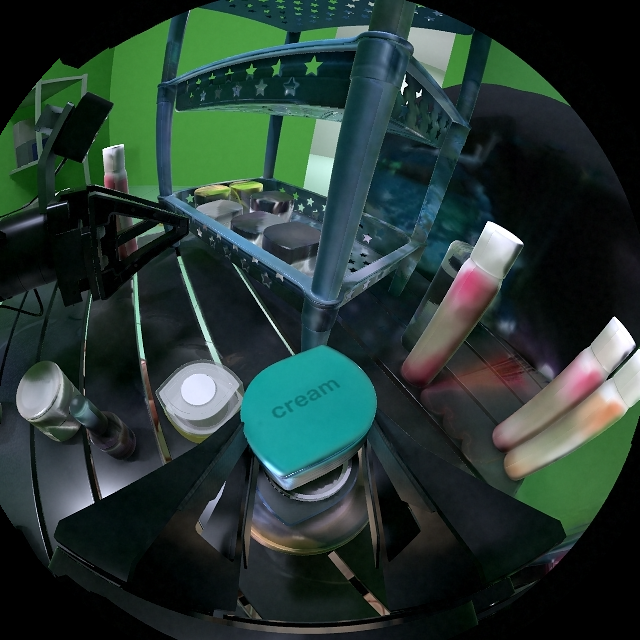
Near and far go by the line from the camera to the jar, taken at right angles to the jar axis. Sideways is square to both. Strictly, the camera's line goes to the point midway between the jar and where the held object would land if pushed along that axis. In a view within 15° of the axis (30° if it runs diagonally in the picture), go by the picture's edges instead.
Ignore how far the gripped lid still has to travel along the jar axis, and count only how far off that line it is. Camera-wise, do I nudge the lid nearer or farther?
nearer

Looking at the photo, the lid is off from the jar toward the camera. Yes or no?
No

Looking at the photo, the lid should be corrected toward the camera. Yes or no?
Yes

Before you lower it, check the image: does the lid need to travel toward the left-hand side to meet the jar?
No

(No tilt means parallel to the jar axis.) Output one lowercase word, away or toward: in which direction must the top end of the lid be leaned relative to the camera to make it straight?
toward

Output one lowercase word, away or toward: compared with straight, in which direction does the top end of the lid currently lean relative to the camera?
away

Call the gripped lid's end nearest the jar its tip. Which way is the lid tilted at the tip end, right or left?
Right
